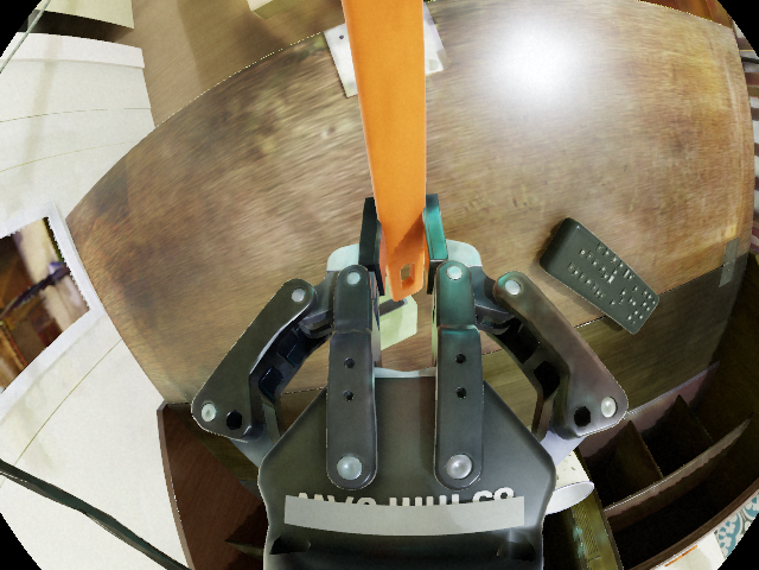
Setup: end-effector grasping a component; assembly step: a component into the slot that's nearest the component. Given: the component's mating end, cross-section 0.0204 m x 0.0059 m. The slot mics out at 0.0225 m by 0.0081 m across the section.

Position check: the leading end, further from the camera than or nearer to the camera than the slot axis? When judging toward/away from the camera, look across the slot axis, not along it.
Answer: Nearer
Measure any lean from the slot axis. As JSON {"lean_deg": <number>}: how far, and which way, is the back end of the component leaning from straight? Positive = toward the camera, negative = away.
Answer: {"lean_deg": 9}
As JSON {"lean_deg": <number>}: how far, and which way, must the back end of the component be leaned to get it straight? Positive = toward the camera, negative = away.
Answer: {"lean_deg": -9}
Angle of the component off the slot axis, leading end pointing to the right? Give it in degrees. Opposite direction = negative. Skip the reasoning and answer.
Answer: 1
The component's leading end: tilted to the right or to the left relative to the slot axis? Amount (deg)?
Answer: 1° right
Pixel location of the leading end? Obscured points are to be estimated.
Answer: (406, 292)
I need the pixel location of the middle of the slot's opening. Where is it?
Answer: (388, 306)
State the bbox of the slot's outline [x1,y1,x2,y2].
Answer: [371, 295, 405, 317]
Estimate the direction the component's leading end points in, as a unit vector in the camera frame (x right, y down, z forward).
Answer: [0.11, 0.42, 0.90]
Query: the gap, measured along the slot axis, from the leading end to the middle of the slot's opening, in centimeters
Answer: 2.69
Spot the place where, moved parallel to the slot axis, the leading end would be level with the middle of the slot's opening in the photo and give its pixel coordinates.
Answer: (407, 313)
